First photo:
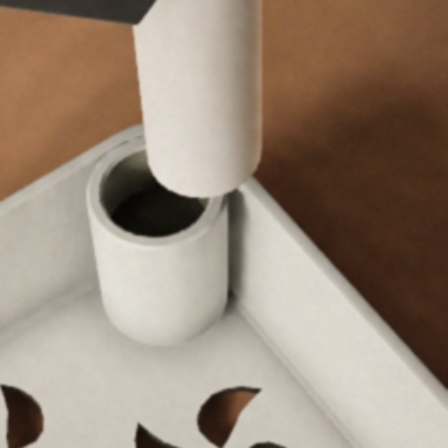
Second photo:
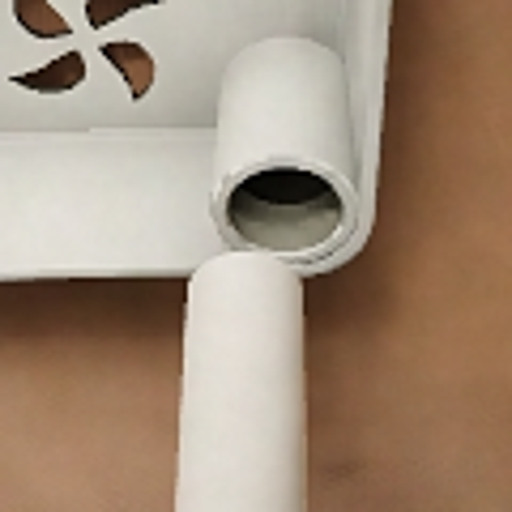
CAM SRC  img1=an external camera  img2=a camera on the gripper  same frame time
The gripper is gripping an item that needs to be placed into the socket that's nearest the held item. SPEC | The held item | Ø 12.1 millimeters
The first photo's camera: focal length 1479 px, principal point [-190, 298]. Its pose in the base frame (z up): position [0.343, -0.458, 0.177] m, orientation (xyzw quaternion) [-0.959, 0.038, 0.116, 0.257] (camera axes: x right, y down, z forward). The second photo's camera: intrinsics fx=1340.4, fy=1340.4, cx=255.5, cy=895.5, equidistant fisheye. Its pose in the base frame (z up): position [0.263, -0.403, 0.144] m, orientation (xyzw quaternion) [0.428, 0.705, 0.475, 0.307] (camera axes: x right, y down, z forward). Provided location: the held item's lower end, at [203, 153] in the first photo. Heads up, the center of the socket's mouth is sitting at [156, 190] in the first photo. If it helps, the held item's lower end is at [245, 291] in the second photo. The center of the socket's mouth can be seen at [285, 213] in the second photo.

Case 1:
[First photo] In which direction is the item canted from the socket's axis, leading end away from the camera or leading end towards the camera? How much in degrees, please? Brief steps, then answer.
Leading end at [203, 153]
10 mm back along its center line: [200, 98]
If it were straight, that would be at [202, 99]
The difference has a component of 1.0 px away from the camera
At about 7.72 px/mm, that's 1.0 / 7.72 = 0.1 mm
Its back end leans asin(0.1 / 10) = 1° that way, so its leading end points towards the camera
=> Towards, 1°

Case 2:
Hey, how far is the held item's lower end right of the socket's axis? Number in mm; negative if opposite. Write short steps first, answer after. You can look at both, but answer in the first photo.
Leading end at [203, 153], socket at [156, 190]
Gap along the axis ≈ 8.8 mm
Pushed straight in, it lands at [205, 196]
Its miss has a component of 48.6 px right
Scale that way ≈ 8.86 px/mm
Offset = 48.6 / 8.86 = 5.5 mm
=> +5.5

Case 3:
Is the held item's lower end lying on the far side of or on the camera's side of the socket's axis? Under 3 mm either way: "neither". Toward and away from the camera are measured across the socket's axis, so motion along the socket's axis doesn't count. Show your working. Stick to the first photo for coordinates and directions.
The first photo: leading end at [203, 153], socket at [156, 190]
The second photo: leading end at [245, 291], socket at [285, 213]
Let g be the gap along the axis, d the offset away from the first photo's camera, and s the offset to the right in the first photo
s ≈ 5.5 mm
In the first photo it looks 3.5 mm out along the axis: 0.55 g + 0.84 d - 0.02 s = 3.5
In the second photo it looks -4.0 mm across the axis (right is positive): 0.85 d - 0.52 s = -4.0
Solving: g = 8.6 mm, d = -1.3 mm
=> neither
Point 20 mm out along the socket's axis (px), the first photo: [147, 86]
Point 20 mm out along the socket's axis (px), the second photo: [282, 338]
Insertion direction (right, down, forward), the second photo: [0.03, -0.93, 0.36]
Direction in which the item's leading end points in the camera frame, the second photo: [0.01, -0.93, 0.36]
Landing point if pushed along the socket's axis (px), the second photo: [247, 239]
